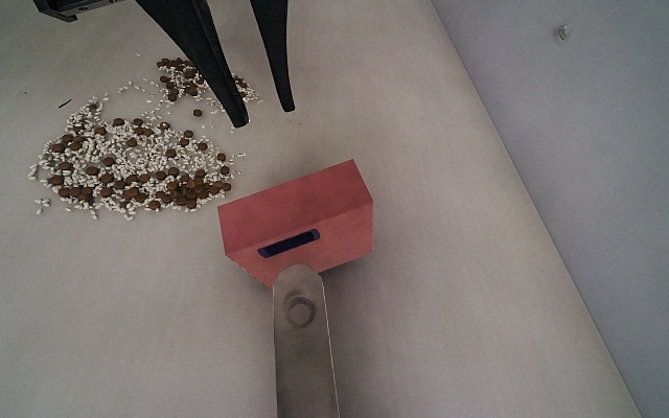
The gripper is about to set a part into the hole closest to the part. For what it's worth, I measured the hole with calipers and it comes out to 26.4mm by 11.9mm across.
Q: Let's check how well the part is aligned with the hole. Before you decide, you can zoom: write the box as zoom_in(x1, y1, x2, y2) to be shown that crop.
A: zoom_in(210, 178, 450, 418)
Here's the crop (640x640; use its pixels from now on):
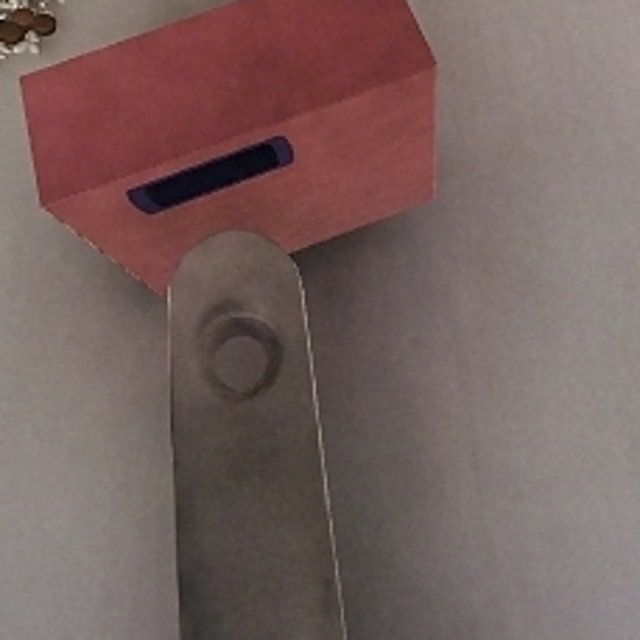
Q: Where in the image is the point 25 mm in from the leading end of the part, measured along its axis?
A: (242, 370)
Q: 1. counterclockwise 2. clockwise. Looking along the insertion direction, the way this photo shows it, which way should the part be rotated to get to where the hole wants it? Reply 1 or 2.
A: 1
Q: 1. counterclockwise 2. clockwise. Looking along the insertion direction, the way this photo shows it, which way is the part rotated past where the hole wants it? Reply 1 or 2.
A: 2
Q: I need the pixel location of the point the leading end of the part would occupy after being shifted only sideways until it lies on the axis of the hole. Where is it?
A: (230, 235)
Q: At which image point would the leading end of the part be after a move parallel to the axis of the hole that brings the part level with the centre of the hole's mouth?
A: (213, 176)
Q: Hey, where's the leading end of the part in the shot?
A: (231, 235)
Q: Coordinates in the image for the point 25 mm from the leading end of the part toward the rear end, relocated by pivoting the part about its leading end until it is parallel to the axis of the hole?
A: (268, 364)
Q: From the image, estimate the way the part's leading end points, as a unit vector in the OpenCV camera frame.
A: [-0.14, -0.84, 0.52]
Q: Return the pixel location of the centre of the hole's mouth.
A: (213, 176)
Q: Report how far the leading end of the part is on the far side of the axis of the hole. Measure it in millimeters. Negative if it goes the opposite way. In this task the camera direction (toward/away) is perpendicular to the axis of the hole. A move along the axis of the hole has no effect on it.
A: -0.1
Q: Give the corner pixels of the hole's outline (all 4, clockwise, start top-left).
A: (139, 189), (271, 141), (281, 164), (159, 209)
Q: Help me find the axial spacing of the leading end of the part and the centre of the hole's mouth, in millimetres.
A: 12.9
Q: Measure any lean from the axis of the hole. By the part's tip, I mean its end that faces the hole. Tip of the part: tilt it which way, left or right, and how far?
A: 11° to the left
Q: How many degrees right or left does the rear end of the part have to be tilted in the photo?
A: 11° right.
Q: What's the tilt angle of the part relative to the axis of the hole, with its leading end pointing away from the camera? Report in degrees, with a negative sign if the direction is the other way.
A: +1
